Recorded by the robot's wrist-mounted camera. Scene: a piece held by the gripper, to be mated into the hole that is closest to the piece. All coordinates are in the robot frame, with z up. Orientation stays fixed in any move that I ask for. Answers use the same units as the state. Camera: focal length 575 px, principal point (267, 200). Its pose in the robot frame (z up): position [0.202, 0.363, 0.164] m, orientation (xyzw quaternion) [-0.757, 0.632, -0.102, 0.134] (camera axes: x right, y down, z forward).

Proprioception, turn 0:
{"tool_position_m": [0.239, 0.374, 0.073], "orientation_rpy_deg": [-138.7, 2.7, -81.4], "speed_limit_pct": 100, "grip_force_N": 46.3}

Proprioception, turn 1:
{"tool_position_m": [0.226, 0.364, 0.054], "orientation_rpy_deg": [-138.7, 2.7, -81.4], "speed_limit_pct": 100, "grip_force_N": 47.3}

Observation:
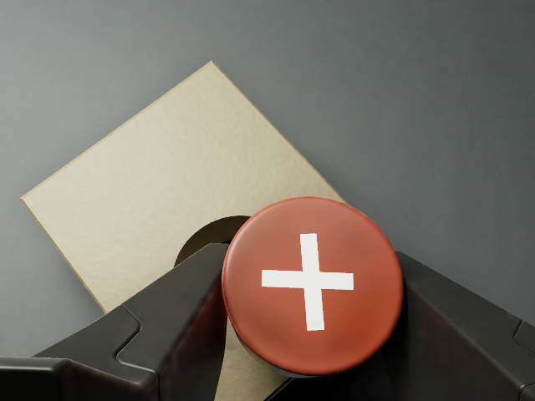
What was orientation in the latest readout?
[-138.7, 2.7, -81.4]
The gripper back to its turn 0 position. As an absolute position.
[0.239, 0.374, 0.073]
